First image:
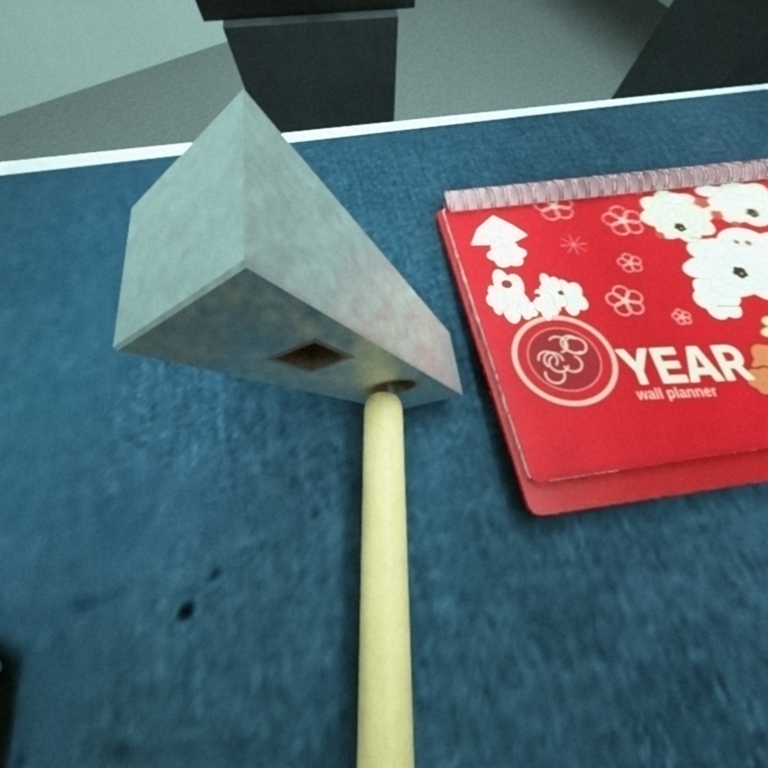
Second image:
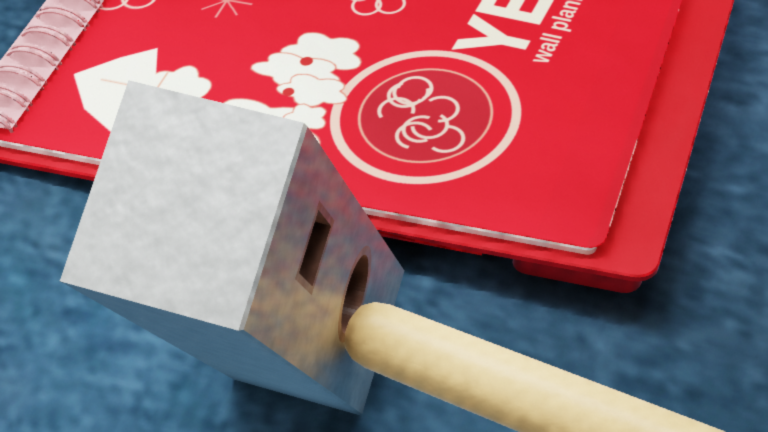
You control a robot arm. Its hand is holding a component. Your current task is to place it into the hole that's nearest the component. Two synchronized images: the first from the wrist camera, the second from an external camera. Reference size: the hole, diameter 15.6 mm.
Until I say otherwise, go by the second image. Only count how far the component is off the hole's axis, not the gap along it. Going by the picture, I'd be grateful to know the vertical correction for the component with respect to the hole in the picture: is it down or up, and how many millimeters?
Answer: Up, 6.1 mm

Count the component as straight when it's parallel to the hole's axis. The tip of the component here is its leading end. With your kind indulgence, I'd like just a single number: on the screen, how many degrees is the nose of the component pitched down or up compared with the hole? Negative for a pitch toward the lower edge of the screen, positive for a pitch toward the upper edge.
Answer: +6°

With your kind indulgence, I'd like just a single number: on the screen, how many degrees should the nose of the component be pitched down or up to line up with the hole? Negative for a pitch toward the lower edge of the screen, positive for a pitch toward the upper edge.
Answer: -6°

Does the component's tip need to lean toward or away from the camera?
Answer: It needs to lean toward the camera.

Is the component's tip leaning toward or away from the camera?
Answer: It's leaning away from the camera.

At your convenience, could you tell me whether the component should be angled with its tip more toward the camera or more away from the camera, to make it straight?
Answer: Toward

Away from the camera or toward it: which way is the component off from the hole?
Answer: away

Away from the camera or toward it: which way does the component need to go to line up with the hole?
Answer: toward

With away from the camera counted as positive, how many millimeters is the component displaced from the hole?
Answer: 2.5 mm
